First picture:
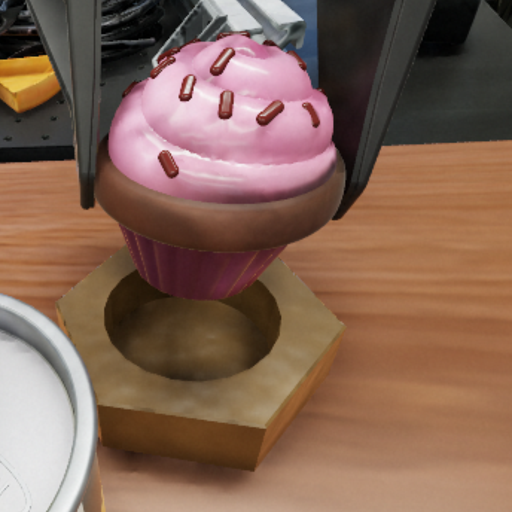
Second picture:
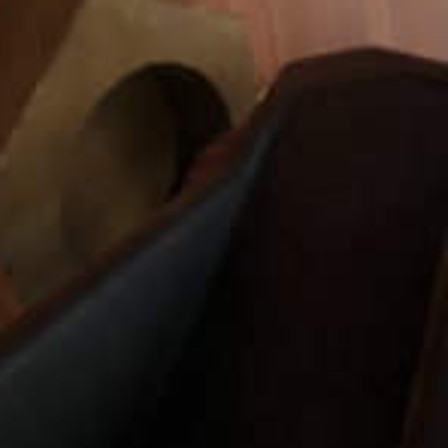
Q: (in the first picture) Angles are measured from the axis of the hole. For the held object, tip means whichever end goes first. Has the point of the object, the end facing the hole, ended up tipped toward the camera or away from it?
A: Toward the camera
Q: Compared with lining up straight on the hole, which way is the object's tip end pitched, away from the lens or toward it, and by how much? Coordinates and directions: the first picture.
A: Toward the lens, 5°
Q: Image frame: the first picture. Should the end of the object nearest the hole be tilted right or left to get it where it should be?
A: right
